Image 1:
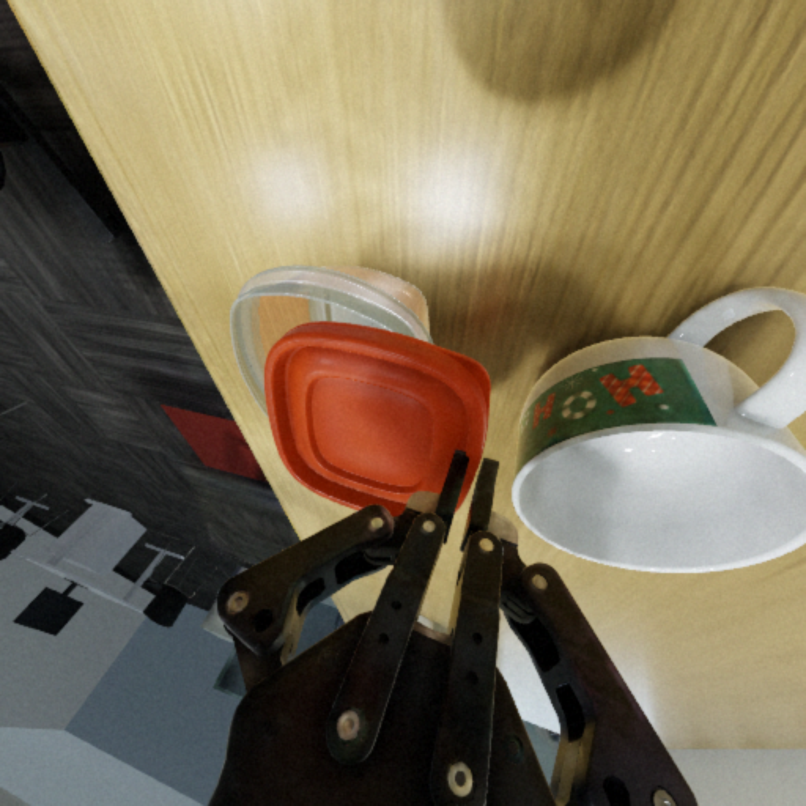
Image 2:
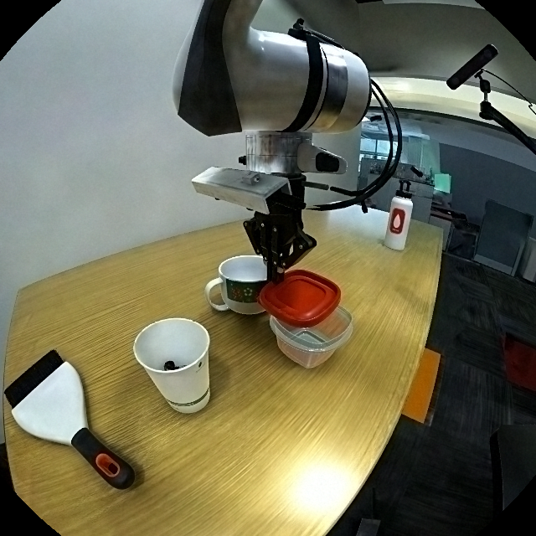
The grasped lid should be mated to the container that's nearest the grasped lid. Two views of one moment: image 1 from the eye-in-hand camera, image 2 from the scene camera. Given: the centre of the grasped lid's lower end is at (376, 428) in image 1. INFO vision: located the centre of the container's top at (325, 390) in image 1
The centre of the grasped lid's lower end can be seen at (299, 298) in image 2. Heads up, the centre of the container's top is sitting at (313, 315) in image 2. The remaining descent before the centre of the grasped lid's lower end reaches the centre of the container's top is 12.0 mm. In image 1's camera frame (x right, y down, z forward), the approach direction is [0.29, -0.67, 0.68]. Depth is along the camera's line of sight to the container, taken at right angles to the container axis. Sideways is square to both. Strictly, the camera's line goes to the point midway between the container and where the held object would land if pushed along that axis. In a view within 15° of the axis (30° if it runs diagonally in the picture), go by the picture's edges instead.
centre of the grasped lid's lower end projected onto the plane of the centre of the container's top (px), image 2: (298, 304)
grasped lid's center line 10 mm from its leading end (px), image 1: (369, 440)
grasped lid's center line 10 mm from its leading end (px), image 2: (299, 293)
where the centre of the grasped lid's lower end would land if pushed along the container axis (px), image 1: (383, 412)

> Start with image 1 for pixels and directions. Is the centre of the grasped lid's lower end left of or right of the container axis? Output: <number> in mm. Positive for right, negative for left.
33.8
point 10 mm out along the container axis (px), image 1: (316, 402)
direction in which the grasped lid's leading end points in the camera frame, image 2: [0.07, 0.84, 0.55]

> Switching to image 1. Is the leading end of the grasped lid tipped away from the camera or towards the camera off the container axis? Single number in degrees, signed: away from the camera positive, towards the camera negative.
8.2

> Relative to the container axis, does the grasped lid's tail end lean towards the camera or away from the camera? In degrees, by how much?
towards, 8.2°

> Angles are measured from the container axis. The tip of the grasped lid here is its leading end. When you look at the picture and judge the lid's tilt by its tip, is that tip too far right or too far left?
The tip is too far right.

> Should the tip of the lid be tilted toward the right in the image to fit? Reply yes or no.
no
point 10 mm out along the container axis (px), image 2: (314, 309)

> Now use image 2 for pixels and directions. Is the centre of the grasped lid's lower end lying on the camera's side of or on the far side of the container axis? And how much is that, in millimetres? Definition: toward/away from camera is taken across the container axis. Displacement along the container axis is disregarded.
far side, 23.4 mm

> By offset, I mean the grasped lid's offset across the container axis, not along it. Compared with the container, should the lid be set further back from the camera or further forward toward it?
Further forward
